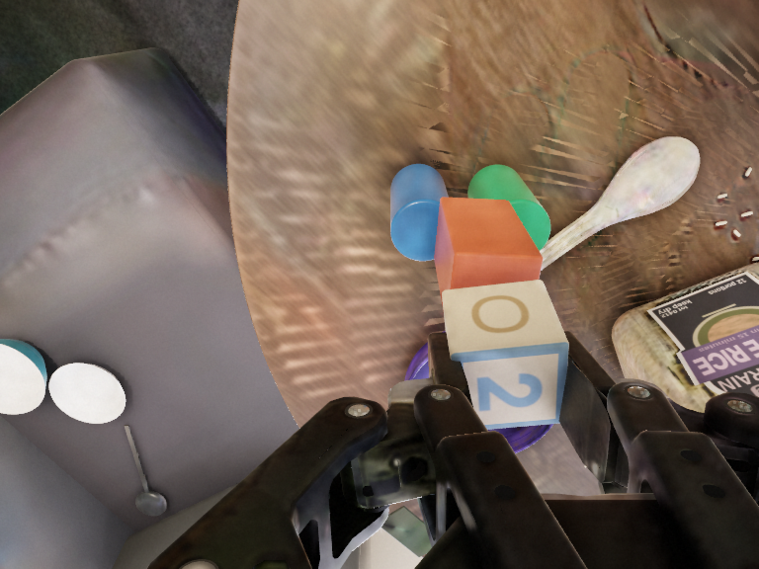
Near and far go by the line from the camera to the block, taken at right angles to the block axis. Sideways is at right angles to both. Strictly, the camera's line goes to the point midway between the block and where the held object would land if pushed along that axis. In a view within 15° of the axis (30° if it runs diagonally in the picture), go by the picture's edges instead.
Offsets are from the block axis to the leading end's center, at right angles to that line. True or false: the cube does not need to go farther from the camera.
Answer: True
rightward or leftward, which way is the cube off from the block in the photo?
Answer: leftward
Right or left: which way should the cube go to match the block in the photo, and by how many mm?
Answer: Right, 3.0 mm
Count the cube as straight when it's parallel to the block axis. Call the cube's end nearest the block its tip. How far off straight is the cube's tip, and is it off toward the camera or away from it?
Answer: 6°, toward the camera
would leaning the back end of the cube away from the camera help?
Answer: no
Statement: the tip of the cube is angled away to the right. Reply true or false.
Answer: true
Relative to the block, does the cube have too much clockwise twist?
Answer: No.
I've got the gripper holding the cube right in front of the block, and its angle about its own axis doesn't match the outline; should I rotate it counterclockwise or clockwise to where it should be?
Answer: Rotate it 11° clockwise.
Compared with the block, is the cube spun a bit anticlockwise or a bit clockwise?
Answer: anticlockwise
